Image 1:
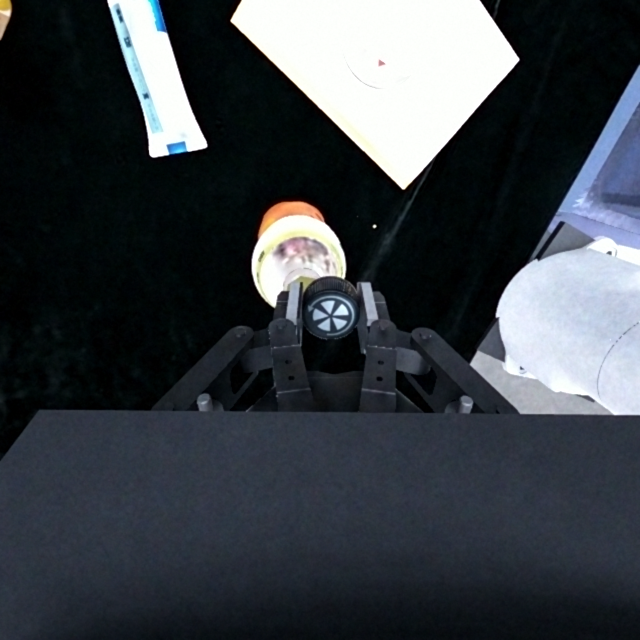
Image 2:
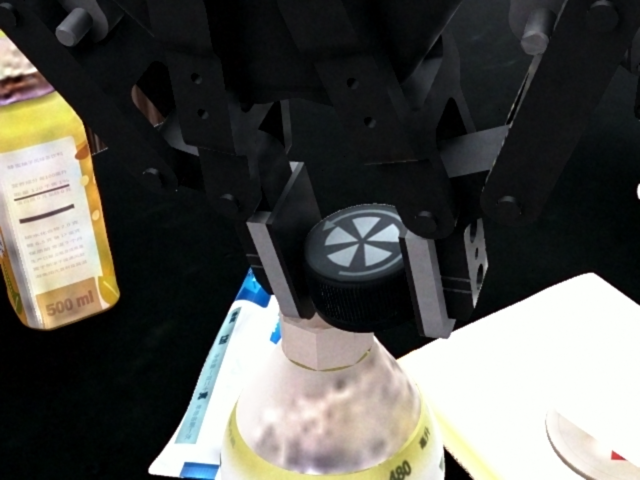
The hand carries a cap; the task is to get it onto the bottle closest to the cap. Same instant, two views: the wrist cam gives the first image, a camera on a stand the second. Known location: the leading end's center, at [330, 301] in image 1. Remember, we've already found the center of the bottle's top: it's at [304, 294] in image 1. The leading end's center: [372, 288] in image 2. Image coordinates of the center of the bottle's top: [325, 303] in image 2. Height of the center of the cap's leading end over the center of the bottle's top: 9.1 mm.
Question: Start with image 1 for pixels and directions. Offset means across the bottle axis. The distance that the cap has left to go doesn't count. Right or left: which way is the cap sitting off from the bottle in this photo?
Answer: right
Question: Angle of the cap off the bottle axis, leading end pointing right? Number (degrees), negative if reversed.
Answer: +8
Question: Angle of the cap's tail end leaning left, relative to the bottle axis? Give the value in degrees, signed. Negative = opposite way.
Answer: +8
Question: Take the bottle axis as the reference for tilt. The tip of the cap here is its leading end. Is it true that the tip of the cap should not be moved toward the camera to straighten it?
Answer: Yes
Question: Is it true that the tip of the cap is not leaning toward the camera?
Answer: No
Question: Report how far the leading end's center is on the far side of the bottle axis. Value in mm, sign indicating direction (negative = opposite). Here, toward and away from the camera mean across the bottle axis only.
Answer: +4.7
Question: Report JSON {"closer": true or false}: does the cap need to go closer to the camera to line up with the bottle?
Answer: {"closer": true}
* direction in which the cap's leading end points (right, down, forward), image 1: [0.01, -0.54, 0.84]
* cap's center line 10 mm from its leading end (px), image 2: [366, 259]
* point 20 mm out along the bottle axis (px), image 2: [322, 240]
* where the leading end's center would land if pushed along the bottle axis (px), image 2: [372, 316]
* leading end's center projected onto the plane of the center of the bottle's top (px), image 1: [328, 295]
